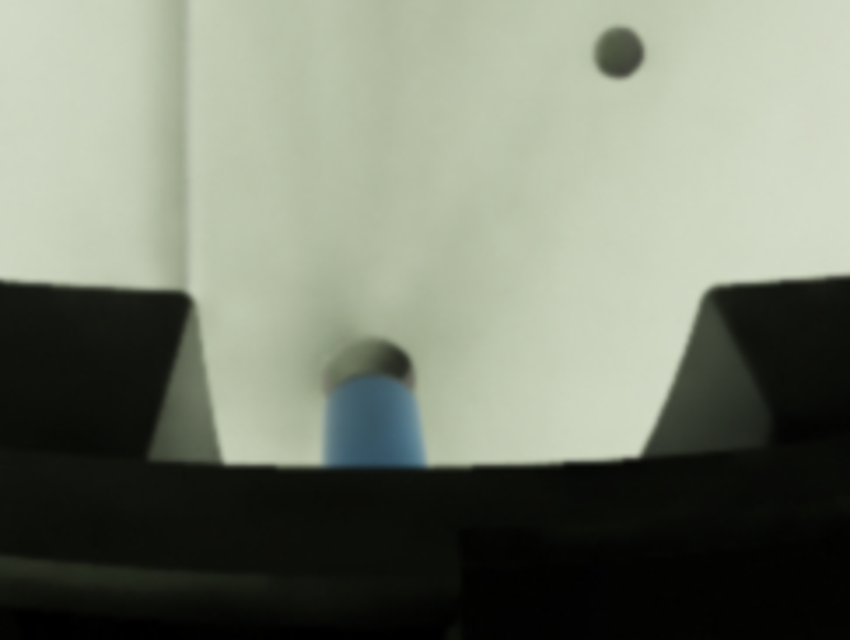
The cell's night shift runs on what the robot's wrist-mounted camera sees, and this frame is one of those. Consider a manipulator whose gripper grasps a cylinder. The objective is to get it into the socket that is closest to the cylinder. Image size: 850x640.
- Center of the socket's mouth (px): (368, 380)
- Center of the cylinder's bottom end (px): (371, 413)
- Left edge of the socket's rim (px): (320, 382)
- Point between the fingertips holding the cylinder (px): (372, 506)
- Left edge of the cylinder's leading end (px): (322, 415)
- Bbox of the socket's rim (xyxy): [320, 336, 415, 423]
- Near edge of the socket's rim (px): (365, 336)
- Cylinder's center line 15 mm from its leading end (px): (373, 457)
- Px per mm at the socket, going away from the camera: 5.1
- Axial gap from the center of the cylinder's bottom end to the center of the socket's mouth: 17 mm
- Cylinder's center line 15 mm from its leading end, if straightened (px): (373, 448)
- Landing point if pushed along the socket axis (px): (369, 379)
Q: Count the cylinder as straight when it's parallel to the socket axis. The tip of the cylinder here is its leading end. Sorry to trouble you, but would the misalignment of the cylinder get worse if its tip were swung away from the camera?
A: No
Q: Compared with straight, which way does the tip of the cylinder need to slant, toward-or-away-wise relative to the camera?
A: Away from the camera
